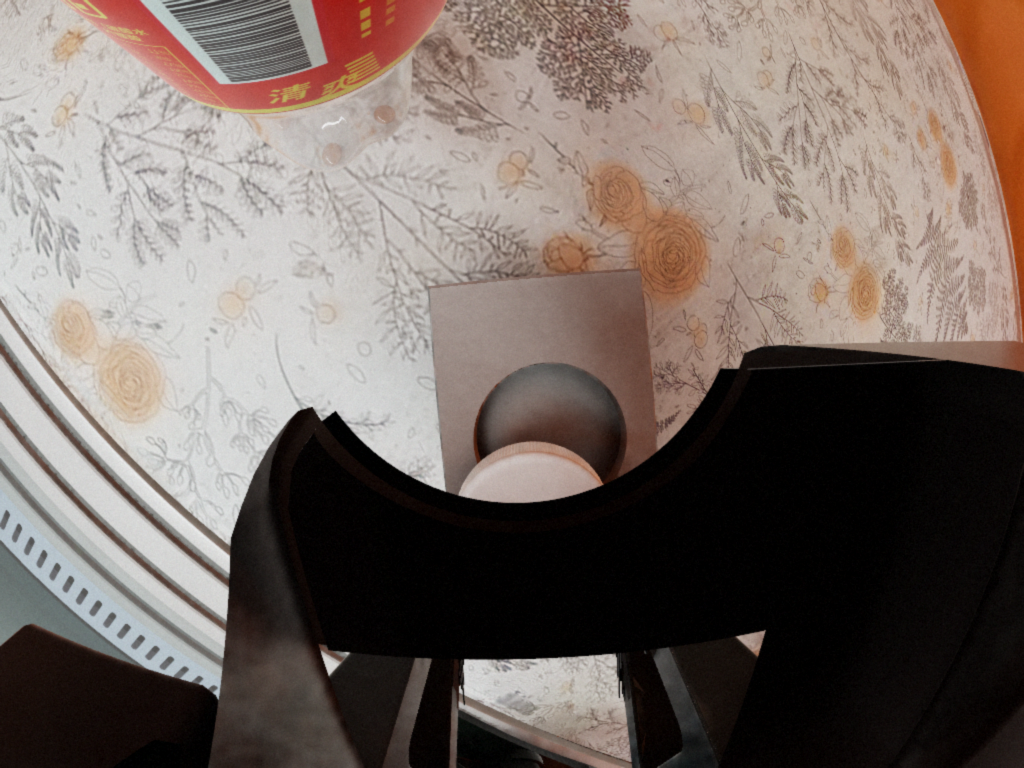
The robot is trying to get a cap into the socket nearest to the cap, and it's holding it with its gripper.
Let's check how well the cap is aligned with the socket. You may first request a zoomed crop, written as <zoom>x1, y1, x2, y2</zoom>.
<zoom>340, 300, 790, 750</zoom>
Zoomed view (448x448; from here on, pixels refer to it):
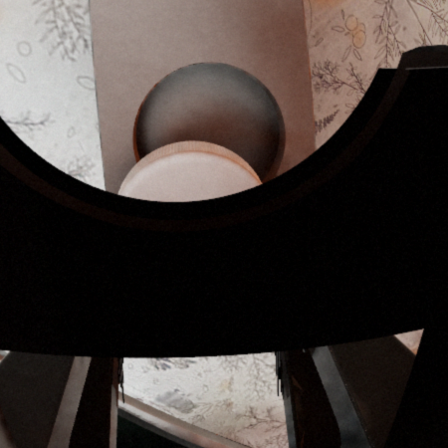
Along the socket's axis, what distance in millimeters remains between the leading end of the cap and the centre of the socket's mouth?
Hard to tell from nearly end-on: probably 6 to 20 mm. A look from the side would help.
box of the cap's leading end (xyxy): [115, 141, 267, 285]
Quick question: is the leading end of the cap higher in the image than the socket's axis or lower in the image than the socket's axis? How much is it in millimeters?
18.9 mm lower
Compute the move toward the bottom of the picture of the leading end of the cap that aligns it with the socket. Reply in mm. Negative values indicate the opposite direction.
-18.9
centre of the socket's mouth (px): (209, 139)
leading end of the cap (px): (191, 216)
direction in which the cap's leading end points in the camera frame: [0.02, -0.01, 1.00]
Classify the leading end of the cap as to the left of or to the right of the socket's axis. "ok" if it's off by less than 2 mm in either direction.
left
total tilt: 0°
